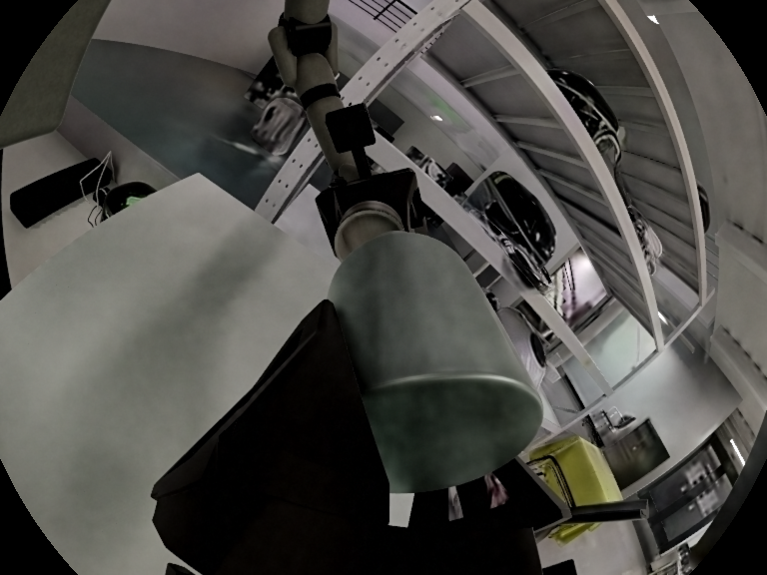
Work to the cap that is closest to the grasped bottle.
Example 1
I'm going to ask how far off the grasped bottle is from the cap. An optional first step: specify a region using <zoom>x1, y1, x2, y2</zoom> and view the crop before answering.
<zoom>190, 170, 540, 520</zoom>
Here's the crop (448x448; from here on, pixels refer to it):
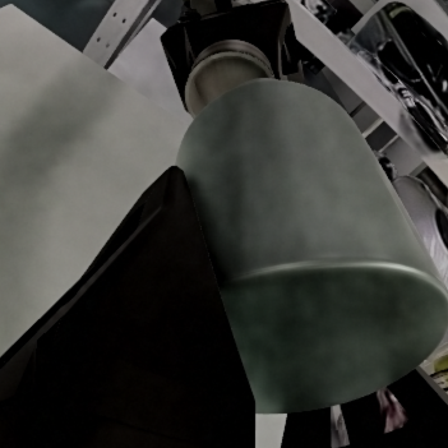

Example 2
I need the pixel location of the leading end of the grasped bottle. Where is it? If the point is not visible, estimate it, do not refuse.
(263, 118)

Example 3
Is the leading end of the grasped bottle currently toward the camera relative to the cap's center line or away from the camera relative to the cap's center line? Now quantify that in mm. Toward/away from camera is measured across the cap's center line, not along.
away, 0.6 mm

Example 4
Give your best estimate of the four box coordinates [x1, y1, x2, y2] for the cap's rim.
[188, 55, 273, 133]

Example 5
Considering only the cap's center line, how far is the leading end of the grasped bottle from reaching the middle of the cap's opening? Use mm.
27.8 mm

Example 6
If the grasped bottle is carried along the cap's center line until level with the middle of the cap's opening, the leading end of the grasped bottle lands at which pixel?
(260, 96)

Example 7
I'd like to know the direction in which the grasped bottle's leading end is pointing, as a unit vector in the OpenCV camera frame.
[-0.03, -0.51, 0.86]

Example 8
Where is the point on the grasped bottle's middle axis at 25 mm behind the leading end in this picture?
(267, 144)

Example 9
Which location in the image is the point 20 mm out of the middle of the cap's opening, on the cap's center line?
(230, 111)

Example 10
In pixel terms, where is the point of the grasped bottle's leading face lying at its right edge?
(306, 117)

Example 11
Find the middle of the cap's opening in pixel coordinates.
(231, 96)
